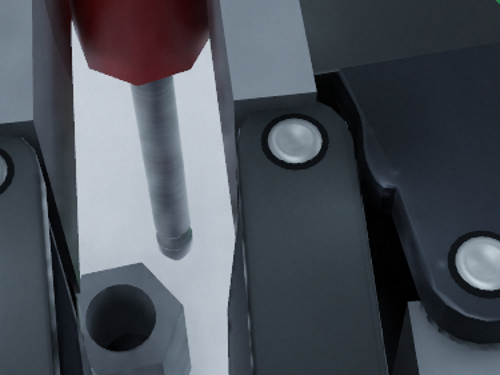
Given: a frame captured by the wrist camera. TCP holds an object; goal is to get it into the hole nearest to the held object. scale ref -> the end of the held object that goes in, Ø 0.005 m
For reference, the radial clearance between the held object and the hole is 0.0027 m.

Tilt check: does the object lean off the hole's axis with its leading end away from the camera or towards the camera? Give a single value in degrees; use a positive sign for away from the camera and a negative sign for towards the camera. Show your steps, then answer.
Leading end at (177, 254)
50 mm back along its center line: (144, 31)
If it were straight, that would be at (151, 56)
The difference has a component of 27.1 px away from the camera
At about 7.71 px/mm, that's 27.1 / 7.71 = 3.5 mm
Its back end leans asin(3.5 / 50) = 4° that way, so its leading end points towards the camera
Final answer: -4
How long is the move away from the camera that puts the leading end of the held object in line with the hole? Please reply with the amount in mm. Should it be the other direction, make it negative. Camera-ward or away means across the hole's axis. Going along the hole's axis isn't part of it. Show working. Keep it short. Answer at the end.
Leading end at (177, 254), hole at (120, 317)
Gap along the axis ≈ 11.0 mm
Pushed straight in, it lands at (181, 285)
Its miss has a component of 19.6 px away from the camera
Scale that way ≈ 6.35 px/mm
Offset = 19.6 / 6.35 = 3.1 mm
Final answer: -3.1
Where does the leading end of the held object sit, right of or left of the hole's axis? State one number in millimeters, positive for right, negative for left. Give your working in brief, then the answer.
Leading end at (177, 254), hole at (120, 317)
Gap along the axis ≈ 11.0 mm
Pushed straight in, it lands at (181, 285)
Its miss has a component of 65.5 px right
Scale that way ≈ 6.76 px/mm
Offset = 65.5 / 6.76 = 9.7 mm
Final answer: 9.7
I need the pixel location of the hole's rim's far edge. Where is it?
(115, 284)
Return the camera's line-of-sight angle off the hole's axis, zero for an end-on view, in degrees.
22
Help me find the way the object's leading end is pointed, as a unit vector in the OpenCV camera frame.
[0.06, 0.61, 0.79]
